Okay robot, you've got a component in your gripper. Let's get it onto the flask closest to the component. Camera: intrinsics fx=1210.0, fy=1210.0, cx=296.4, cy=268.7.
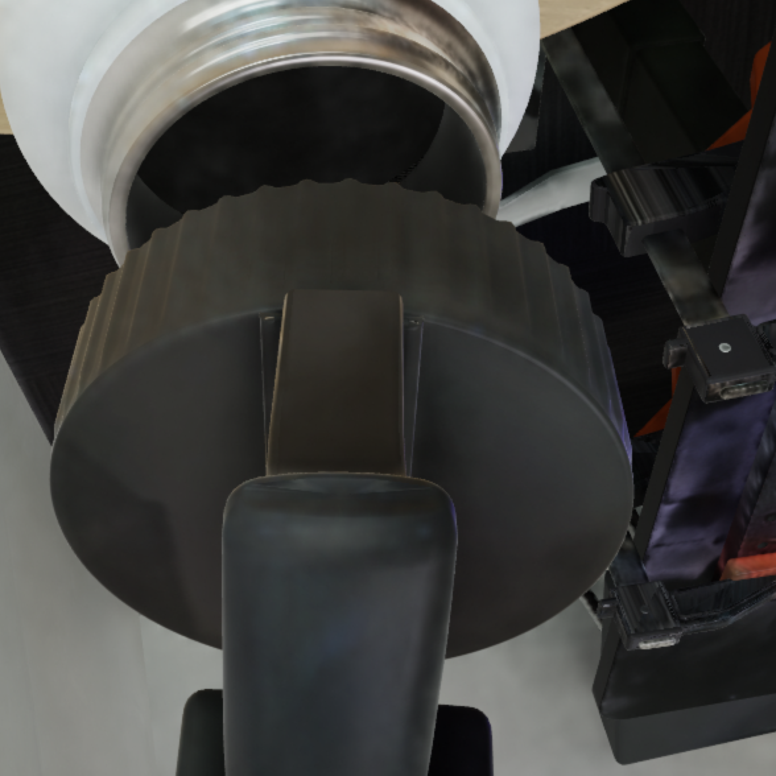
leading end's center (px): [341, 387]
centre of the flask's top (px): [309, 220]
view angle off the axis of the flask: 43°
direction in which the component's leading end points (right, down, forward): [0.05, -0.66, 0.75]
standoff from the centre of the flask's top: 29.9 mm
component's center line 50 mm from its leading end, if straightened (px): [426, 769]
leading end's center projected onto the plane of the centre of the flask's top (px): [305, 231]
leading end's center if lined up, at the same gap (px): [345, 375]
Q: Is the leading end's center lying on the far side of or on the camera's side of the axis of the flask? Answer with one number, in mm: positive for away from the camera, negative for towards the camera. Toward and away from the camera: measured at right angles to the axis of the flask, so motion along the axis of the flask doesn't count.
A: 2.2
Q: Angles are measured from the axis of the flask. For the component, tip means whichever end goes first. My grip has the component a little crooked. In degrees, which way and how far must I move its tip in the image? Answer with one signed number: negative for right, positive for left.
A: 10°
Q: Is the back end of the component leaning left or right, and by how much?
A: Left, 10°
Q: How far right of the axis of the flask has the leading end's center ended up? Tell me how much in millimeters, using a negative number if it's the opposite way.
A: -0.9
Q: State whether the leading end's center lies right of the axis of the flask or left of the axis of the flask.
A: left
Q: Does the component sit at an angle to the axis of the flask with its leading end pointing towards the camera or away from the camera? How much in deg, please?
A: away, 5°
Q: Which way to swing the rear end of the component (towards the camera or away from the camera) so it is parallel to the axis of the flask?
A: away
